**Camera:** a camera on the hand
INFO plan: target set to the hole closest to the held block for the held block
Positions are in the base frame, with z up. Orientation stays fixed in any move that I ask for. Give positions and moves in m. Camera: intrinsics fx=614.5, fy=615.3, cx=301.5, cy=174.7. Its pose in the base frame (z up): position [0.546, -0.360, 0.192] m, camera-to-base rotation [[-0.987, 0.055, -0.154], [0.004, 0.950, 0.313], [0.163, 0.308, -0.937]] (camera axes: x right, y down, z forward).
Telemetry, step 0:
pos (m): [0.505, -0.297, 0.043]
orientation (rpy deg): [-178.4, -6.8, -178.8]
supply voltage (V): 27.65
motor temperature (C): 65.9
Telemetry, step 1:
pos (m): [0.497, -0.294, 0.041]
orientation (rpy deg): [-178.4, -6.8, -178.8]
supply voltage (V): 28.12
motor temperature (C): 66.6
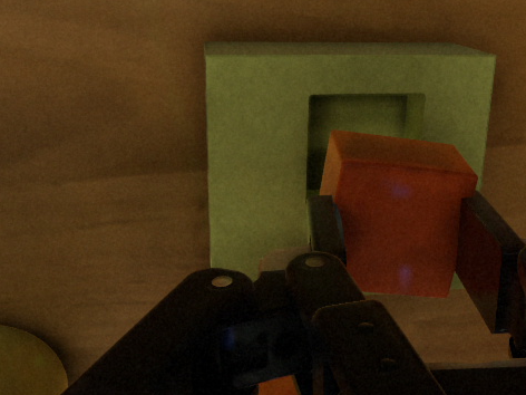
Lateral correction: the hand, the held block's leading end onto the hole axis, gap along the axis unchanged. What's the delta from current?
[0.001, -0.009, 0.000]
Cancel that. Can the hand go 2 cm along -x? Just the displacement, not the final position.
[-0.020, 0.000, 0.000]
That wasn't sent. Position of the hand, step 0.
[0.505, -0.297, 0.043]
